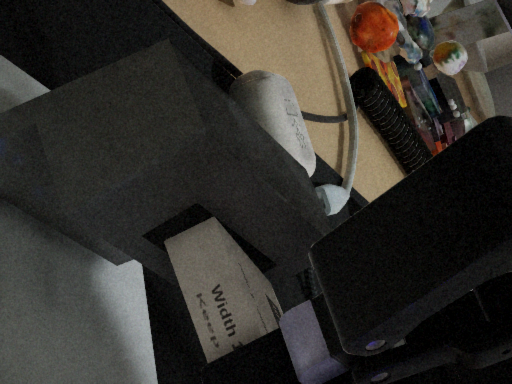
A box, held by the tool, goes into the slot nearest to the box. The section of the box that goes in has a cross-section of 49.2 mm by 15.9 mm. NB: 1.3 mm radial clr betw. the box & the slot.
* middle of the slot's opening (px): (213, 251)
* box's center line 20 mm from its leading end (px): (241, 320)
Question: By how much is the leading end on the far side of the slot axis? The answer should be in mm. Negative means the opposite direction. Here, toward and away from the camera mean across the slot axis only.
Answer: 3
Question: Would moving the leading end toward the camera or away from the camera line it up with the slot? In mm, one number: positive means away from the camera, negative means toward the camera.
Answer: -3
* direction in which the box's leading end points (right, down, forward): [-0.33, -0.78, 0.53]
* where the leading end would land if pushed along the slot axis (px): (216, 255)
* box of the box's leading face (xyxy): [163, 215, 270, 304]
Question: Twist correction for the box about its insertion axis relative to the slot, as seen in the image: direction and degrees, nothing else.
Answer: counterclockwise 7°
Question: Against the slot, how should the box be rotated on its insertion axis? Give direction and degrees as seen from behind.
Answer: Anticlockwise 7°
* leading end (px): (219, 262)
